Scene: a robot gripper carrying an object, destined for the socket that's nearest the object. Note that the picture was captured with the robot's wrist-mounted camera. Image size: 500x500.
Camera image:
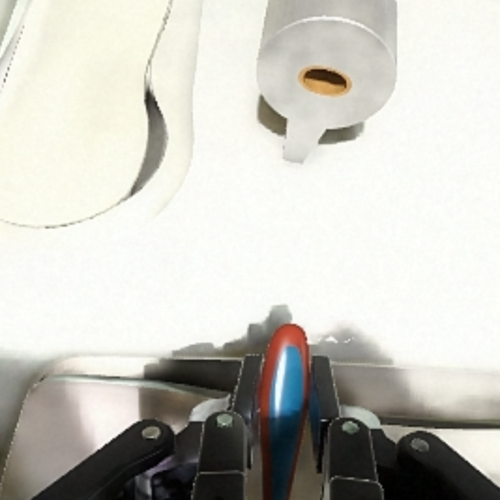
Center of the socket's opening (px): [325, 81]
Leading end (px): [291, 323]
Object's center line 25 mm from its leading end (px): [285, 387]
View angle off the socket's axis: 43.9°
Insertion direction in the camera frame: [0.11, -0.92, 0.38]
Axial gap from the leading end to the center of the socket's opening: 137.7 mm
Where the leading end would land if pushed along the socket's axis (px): [318, 63]
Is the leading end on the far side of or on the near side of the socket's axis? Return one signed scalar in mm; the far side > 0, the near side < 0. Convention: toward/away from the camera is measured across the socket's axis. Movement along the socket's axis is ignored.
-11.6
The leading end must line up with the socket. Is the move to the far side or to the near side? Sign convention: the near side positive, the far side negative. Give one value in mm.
-11.6
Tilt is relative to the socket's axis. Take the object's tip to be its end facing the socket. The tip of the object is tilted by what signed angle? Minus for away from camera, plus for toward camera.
+17.1°
